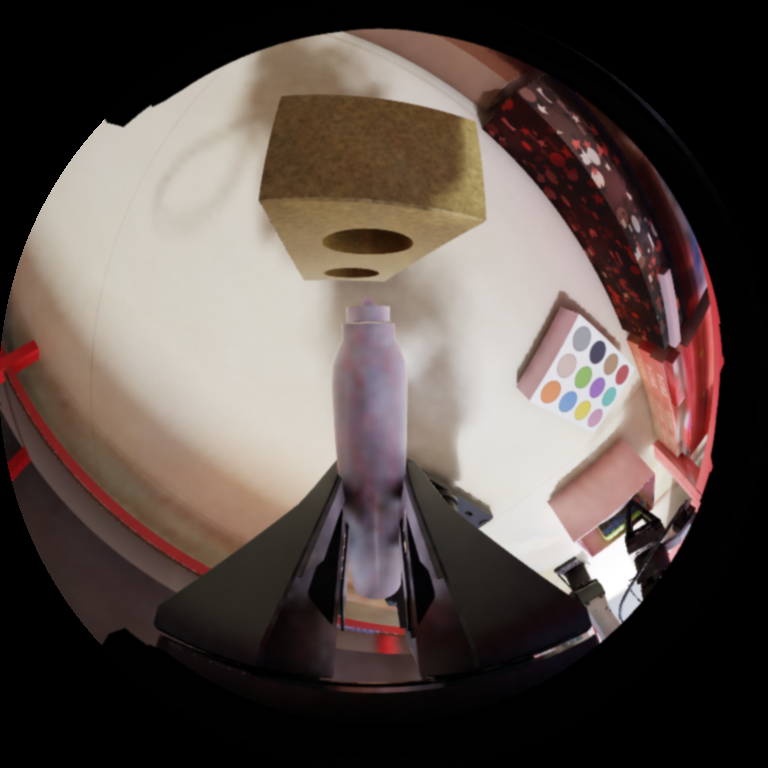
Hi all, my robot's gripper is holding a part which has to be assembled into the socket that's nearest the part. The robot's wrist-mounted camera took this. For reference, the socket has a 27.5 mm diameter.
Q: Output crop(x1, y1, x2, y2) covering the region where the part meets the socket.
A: crop(190, 160, 570, 540)
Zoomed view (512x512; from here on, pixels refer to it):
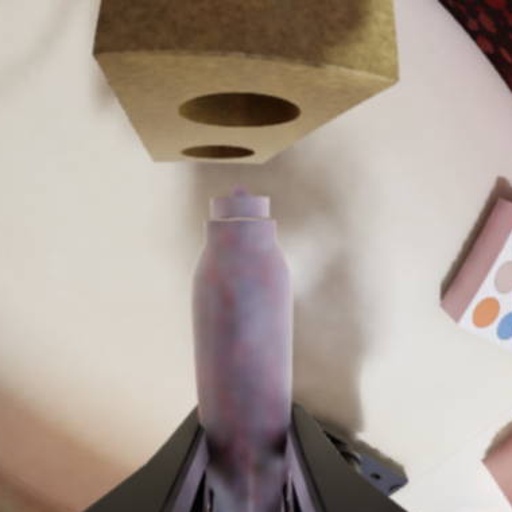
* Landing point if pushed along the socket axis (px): (241,110)
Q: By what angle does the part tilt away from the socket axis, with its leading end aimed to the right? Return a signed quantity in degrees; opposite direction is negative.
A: -2
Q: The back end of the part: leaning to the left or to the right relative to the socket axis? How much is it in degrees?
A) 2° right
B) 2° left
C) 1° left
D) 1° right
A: A
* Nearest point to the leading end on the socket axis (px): (237,184)
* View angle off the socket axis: 73°
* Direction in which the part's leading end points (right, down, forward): [-0.01, -0.98, -0.22]
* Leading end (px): (239,183)
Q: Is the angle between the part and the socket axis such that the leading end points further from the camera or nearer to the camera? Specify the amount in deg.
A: Further, 1°
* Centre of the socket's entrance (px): (239,112)
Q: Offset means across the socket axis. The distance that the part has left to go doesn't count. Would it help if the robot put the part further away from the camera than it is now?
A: Yes
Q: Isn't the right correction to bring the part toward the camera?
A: No
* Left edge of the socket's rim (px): (178,113)
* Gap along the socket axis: 17 mm
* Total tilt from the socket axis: 2°
